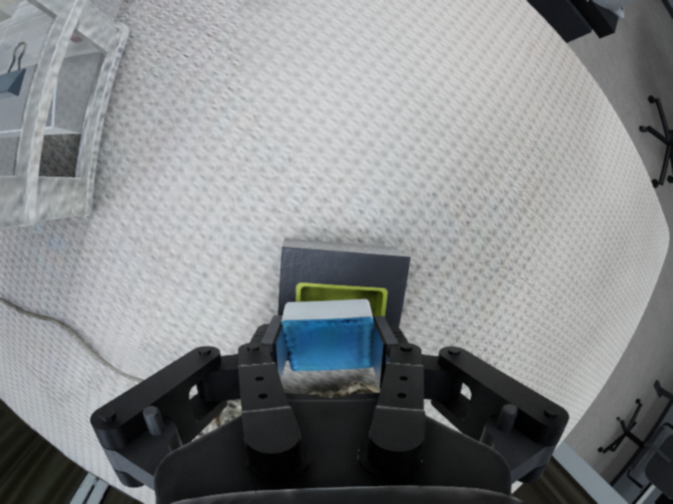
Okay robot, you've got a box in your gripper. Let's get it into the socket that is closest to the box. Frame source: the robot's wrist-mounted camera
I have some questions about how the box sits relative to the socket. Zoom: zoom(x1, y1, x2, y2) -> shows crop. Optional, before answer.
zoom(240, 210, 420, 390)
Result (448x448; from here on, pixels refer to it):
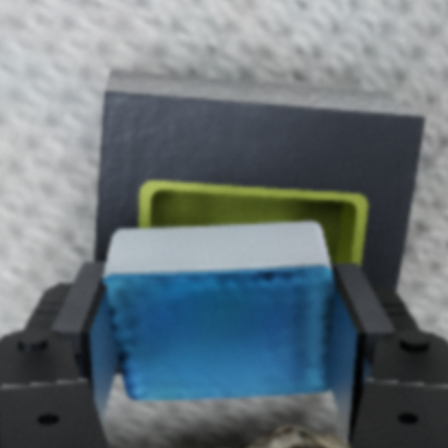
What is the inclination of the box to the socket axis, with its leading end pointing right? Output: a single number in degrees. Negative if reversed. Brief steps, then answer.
Leading end at [222, 285]
10 mm back along its center line: [222, 312]
If it were straight, that would be at [227, 305]
The difference has a component of 7.0 px left
At about 4.82 px/mm, that's 7.0 / 4.82 = 1.5 mm
Its rear end leans asin(1.5 / 10) = 9° that way, so its leading end points right
=> 9
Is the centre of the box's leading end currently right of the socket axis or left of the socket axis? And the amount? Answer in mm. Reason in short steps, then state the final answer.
Leading end at [222, 285], socket at [251, 268]
Gap along the axis ≈ 7.4 mm
Pushed straight in, it lands at [218, 272]
Its miss has a component of 32.4 px left
Scale that way ≈ 4.37 px/mm
Offset = 32.4 / 4.37 = 7.4 mm
=> 7.4 mm left
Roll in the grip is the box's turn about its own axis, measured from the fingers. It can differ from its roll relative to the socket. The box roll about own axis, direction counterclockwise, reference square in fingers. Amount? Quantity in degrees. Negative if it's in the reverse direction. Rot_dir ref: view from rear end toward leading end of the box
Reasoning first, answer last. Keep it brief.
Across its leading end, its midline runs from [121, 289] to [324, 280]
Square in the fingers, that would run from [120, 284] to [323, 285]
So it's rolled about 4° counterclockwise
=> 4
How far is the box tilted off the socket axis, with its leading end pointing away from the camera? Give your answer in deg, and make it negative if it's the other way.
-8
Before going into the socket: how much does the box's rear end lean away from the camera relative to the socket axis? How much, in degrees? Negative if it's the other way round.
8
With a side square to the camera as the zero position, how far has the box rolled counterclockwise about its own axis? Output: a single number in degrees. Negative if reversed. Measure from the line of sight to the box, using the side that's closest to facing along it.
2
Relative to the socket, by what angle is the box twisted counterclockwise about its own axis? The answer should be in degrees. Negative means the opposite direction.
9
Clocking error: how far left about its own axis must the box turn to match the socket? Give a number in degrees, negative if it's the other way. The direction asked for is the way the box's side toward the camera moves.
-9
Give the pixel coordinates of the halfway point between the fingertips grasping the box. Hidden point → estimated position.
[220, 315]
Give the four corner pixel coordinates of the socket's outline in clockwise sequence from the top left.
[152, 188], [362, 201], [340, 337], [142, 331]
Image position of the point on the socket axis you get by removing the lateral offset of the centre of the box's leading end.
[256, 281]
